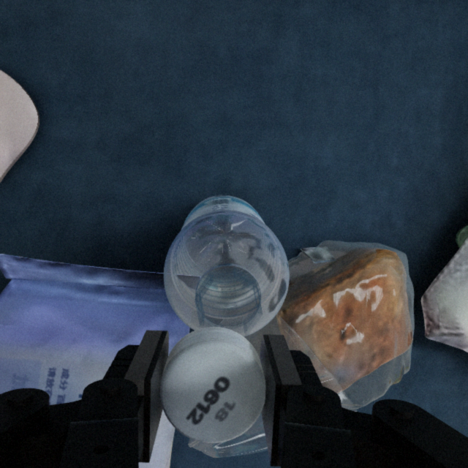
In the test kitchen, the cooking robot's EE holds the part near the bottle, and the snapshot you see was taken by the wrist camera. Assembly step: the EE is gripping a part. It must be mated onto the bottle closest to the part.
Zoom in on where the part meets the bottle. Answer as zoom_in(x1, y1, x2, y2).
zoom_in(80, 220, 320, 460)
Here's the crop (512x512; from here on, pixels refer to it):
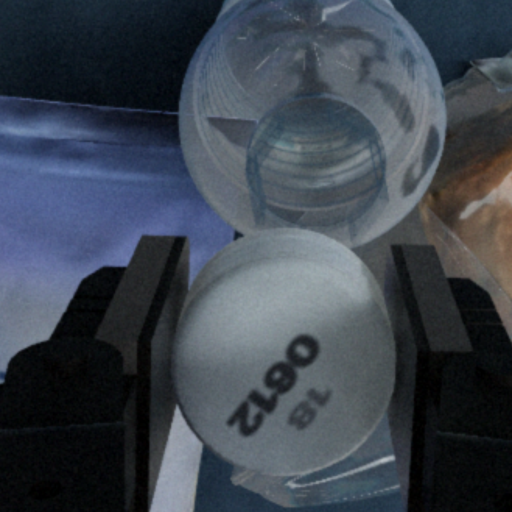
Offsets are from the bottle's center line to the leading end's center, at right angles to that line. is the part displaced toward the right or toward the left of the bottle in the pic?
toward the left
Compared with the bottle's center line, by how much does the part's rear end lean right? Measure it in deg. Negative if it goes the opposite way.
0
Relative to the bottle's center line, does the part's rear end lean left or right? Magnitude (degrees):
0 degrees
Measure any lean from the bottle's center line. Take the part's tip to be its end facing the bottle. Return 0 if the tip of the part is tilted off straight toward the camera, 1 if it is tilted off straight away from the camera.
1
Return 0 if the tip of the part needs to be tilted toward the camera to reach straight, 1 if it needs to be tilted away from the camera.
0
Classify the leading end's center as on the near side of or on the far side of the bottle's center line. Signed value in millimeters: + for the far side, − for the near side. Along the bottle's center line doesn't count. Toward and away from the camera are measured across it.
12.5
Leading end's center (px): (284, 325)
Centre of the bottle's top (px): (317, 187)
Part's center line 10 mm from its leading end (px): (284, 352)
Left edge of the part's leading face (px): (182, 329)
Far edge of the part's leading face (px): (287, 424)
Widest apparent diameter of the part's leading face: 205 px
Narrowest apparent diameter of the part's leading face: 198 px
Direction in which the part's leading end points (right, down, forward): [-0.03, -0.08, 1.00]
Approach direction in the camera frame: [-0.04, -0.17, 0.98]
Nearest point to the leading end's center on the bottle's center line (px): (322, 244)
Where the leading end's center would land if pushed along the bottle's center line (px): (285, 257)
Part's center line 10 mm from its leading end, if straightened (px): (284, 358)
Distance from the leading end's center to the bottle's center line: 13.7 mm
